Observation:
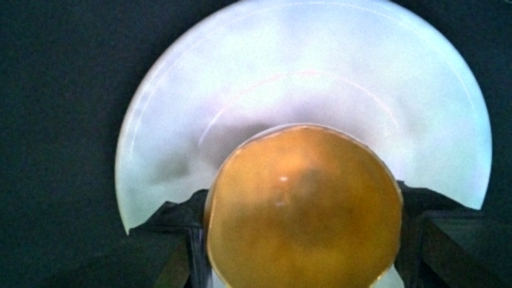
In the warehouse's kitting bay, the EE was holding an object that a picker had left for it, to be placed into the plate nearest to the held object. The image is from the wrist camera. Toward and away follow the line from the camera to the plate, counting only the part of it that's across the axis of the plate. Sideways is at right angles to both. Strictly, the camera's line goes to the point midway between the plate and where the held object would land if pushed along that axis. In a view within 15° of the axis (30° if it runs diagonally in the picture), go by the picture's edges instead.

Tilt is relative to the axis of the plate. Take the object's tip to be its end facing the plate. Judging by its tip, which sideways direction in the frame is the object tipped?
Left
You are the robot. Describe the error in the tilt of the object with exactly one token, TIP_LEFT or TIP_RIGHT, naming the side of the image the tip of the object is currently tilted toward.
TIP_LEFT
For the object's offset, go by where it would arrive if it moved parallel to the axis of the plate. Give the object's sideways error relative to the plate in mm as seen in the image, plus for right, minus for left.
-6.4 mm
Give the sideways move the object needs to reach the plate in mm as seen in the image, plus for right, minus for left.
+6.4 mm
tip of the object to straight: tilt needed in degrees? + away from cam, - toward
-10°
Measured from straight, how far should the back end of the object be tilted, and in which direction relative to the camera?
10°, away from the camera
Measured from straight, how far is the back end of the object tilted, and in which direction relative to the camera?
10°, toward the camera
